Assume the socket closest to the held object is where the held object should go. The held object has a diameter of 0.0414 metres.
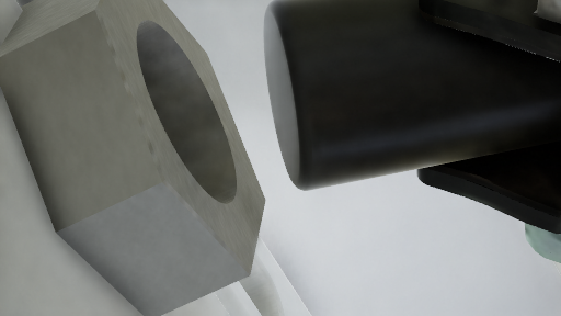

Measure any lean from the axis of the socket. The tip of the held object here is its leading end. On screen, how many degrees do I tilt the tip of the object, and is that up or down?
16°, down
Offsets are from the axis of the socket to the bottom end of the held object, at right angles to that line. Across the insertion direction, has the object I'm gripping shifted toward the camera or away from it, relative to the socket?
It has shifted toward the camera.
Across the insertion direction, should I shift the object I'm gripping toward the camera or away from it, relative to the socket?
I should shift it away from the camera.
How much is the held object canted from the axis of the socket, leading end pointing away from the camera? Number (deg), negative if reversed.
-21
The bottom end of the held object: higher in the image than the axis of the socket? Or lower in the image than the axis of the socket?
Lower
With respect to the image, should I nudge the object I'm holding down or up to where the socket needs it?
up
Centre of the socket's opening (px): (187, 111)
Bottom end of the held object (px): (280, 96)
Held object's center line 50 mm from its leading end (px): (507, 60)
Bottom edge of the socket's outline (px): (231, 202)
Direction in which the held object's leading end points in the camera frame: [-0.98, 0.16, -0.13]
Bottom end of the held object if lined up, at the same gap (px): (273, 70)
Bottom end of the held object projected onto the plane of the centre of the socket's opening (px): (194, 137)
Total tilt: 27°
